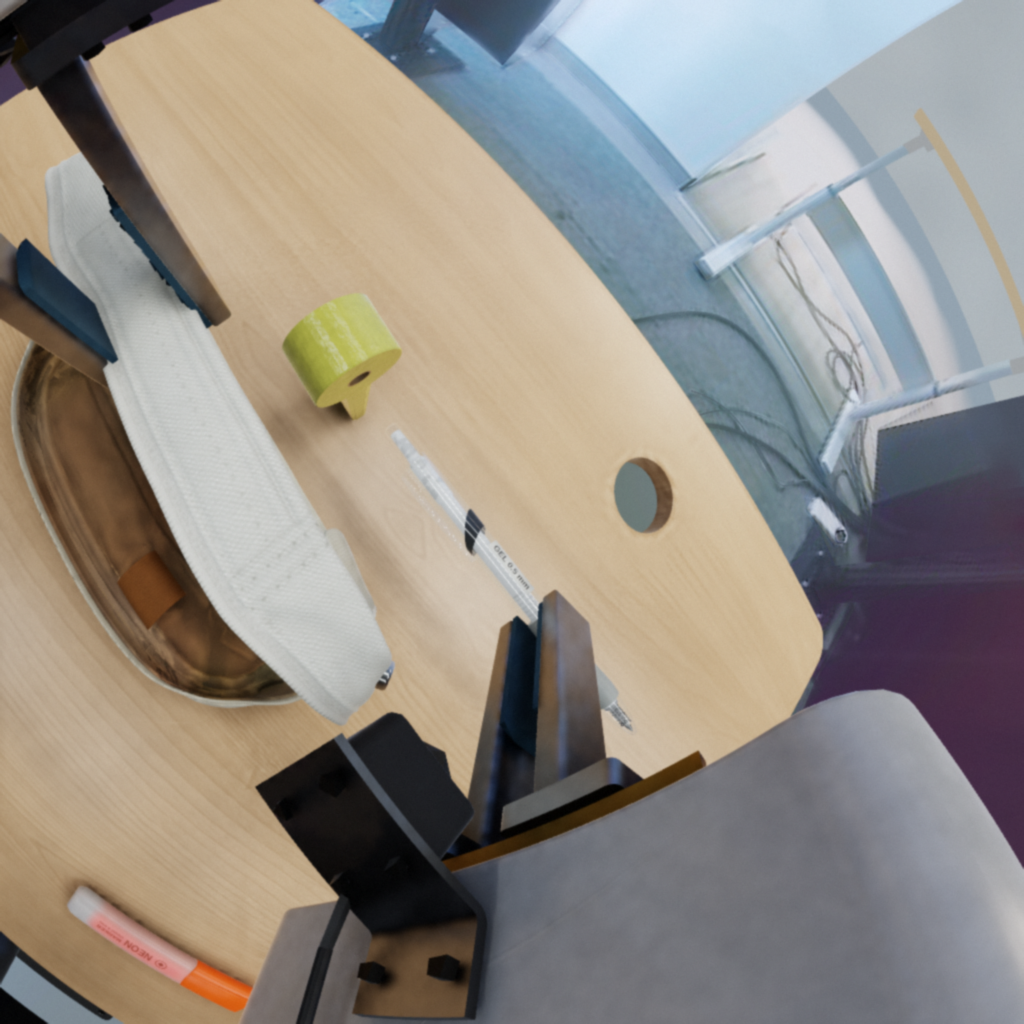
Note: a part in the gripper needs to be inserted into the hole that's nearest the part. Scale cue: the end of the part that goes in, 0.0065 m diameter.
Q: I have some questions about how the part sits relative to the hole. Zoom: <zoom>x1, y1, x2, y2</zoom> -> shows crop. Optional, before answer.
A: <zoom>330, 310, 500, 480</zoom>
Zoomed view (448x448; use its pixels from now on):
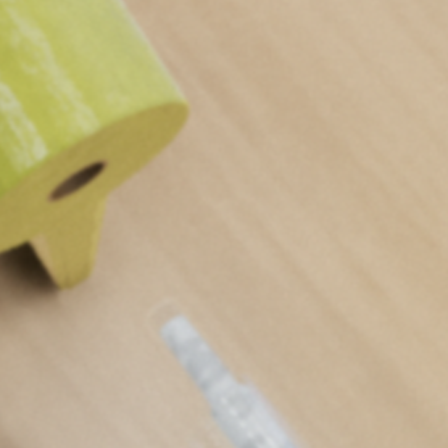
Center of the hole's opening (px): x=77, y=181
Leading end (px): x=158, y=308
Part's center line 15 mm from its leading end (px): x=221, y=389
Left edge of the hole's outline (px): x=50, y=198
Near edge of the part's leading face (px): x=155, y=303
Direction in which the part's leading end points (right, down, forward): [-0.62, -0.78, 0.05]
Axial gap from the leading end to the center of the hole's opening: 21 mm
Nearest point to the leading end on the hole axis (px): x=157, y=306
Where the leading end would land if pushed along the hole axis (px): x=79, y=184
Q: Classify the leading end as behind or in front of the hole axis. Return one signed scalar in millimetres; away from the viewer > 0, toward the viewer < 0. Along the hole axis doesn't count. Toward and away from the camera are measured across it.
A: 2
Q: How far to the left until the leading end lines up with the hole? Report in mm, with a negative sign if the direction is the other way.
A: 0
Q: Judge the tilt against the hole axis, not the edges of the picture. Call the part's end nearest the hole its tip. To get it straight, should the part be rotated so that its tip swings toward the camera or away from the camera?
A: Toward the camera
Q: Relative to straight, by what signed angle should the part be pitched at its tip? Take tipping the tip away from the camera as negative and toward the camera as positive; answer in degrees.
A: +12°
